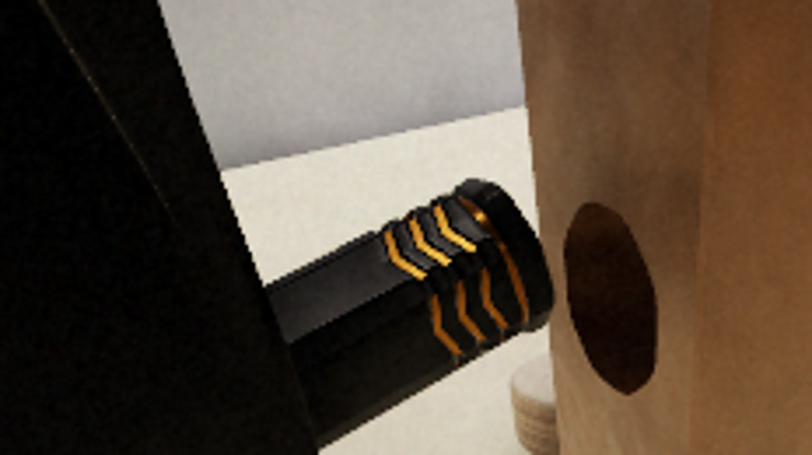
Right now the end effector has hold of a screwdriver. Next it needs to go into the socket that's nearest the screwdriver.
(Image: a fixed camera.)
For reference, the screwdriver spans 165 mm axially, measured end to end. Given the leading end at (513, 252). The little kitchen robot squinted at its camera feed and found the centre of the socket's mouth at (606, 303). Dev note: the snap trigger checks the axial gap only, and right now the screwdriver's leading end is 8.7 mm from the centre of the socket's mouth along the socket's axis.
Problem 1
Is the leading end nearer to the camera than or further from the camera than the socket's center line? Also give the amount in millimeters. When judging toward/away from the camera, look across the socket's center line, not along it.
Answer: 4.6 mm further
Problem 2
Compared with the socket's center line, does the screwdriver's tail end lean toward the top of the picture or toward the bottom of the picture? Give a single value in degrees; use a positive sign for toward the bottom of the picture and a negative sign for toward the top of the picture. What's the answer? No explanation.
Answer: 13
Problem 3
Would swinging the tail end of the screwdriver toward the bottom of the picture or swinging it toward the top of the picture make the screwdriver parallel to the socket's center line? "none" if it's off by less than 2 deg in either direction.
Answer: Up
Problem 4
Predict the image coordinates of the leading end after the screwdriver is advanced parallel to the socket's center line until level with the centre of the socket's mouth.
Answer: (575, 237)
